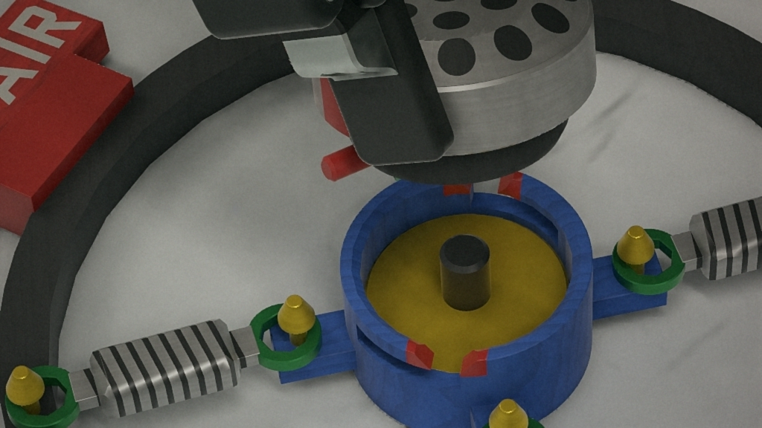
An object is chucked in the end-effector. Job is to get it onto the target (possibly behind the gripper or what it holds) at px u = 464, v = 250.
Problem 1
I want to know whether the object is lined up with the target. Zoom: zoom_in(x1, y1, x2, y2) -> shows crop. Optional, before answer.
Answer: zoom_in(320, 0, 710, 390)
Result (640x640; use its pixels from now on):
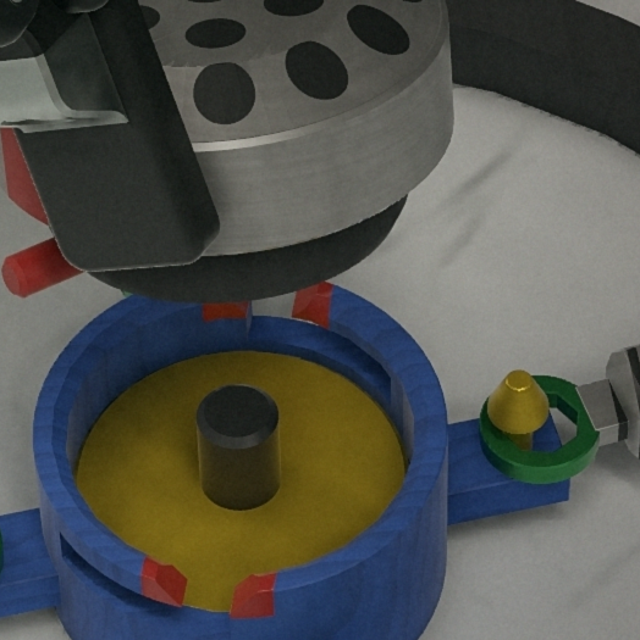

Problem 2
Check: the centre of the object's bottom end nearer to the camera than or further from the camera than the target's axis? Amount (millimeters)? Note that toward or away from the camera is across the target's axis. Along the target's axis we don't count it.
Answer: 0.0 mm

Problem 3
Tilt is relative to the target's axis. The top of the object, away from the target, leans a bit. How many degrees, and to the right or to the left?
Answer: 2° to the left

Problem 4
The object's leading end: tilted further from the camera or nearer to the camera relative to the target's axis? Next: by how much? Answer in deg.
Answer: nearer, 18°

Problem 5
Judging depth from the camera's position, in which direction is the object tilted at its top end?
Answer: Away from the camera's position
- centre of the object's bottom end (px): (228, 213)
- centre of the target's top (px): (237, 411)
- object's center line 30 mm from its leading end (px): (211, 21)
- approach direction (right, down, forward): [0.06, 0.63, 0.77]
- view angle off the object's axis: 59°
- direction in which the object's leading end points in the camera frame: [0.09, 0.84, 0.54]
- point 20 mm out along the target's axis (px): (233, 323)
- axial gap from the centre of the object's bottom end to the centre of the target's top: 43.8 mm
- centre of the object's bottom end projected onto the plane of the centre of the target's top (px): (238, 411)
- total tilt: 18°
